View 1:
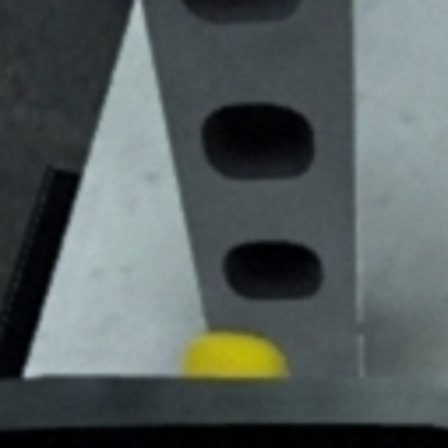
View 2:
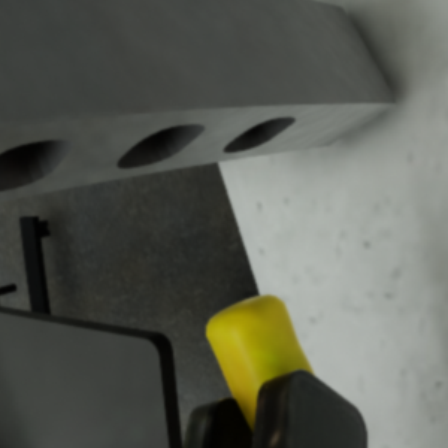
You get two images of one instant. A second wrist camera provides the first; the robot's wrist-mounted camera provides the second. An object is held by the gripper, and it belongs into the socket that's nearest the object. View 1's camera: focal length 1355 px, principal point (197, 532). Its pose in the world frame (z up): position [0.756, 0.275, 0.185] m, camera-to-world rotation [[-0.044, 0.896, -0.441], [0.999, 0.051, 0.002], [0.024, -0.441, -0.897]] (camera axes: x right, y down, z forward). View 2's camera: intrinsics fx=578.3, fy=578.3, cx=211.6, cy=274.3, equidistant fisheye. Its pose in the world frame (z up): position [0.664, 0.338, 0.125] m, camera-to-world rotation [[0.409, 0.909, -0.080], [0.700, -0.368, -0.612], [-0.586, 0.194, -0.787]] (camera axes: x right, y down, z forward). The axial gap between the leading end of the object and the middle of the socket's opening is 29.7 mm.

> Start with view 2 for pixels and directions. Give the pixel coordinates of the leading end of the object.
(238, 303)
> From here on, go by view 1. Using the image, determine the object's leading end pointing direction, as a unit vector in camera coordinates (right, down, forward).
[0.10, -0.92, 0.38]
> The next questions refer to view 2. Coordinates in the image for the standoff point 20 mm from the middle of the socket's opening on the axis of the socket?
(208, 252)
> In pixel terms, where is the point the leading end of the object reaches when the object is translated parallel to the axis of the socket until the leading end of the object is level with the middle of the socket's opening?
(168, 150)
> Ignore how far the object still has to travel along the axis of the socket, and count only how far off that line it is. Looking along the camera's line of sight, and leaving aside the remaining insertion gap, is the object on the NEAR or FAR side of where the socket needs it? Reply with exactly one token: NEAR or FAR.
FAR
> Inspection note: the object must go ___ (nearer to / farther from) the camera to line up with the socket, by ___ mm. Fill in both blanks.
Nearer to, 3 mm
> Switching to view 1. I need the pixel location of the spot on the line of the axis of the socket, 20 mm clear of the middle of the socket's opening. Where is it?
(253, 269)
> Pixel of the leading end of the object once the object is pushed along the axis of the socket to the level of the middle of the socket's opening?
(245, 161)
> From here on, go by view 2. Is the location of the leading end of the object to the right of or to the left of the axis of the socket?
Right
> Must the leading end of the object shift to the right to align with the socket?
No
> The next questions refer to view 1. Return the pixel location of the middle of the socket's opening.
(257, 144)
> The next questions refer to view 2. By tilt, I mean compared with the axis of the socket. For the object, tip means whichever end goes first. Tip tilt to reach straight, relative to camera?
5° away from the camera.
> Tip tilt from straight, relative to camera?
5° toward the camera.
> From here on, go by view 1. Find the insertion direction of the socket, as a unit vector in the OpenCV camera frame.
[0.04, -0.90, 0.44]
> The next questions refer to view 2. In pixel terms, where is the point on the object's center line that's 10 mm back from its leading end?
(261, 356)
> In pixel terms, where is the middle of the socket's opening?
(161, 146)
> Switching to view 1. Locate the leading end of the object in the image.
(238, 350)
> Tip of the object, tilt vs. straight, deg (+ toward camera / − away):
4°
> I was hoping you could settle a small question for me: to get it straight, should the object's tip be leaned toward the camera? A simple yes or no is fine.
No
